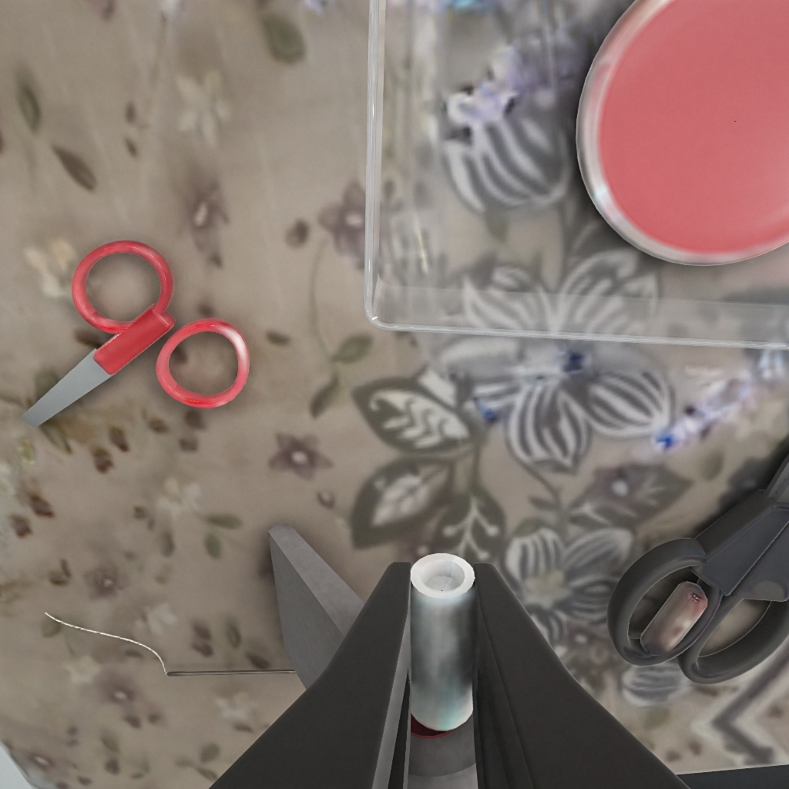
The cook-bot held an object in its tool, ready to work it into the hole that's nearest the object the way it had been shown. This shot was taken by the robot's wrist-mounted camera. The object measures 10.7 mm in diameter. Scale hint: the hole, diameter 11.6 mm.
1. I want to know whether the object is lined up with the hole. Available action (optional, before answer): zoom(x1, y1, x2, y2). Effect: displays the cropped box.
zoom(270, 499, 560, 789)
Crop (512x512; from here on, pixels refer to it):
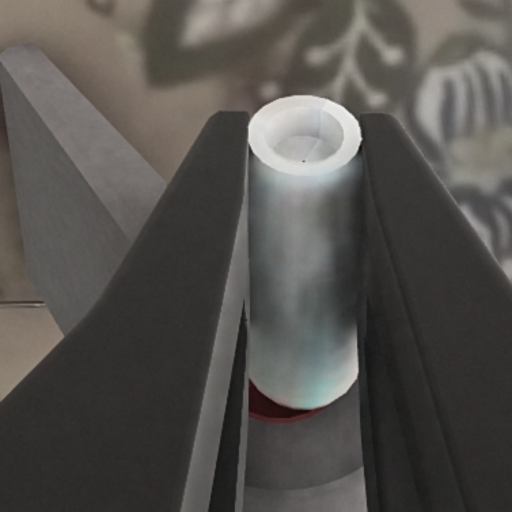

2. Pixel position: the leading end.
[301, 365]

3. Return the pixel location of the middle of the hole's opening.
[278, 362]

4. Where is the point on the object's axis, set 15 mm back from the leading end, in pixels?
[302, 249]

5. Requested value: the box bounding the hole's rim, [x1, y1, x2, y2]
[217, 312, 339, 417]

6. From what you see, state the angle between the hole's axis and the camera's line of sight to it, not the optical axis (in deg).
38

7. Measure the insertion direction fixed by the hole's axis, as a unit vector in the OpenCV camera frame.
[0.03, 0.88, 0.47]

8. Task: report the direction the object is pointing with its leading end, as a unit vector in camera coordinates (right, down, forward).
[0.02, 0.88, 0.48]

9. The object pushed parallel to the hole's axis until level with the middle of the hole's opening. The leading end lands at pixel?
[301, 382]

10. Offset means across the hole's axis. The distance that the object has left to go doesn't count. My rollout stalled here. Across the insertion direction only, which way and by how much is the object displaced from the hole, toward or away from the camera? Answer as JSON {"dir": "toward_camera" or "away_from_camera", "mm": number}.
{"dir": "toward_camera", "mm": 2}
